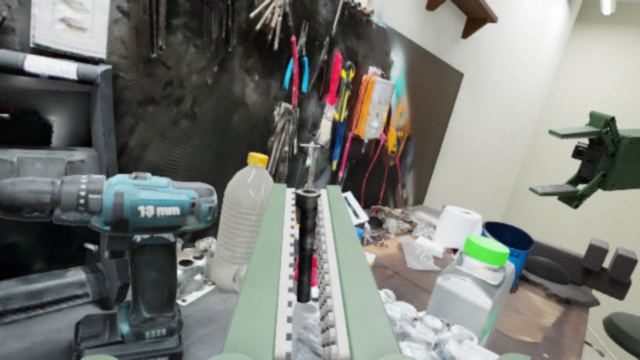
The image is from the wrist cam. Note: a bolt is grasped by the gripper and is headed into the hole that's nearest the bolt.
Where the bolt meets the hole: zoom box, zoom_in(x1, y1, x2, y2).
zoom_in(250, 220, 360, 330)
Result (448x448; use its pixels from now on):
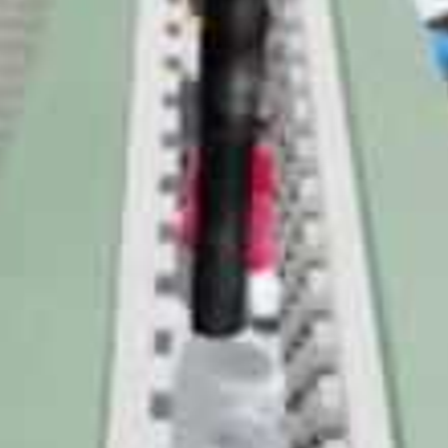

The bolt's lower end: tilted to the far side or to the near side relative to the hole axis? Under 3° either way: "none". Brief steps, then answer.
If it were straight, the bolt would be seen about 59° from end-on
It's seen about 47° from end-on
Its tail end leans 59 - 47 = 12° to the near side, so its lower end points to the far side
Answer: Far side
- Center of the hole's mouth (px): (238, 357)
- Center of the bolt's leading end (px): (216, 331)
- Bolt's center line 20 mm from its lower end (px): (225, 165)
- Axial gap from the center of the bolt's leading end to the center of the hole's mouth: 1.1 mm
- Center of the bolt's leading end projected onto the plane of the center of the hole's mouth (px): (213, 341)
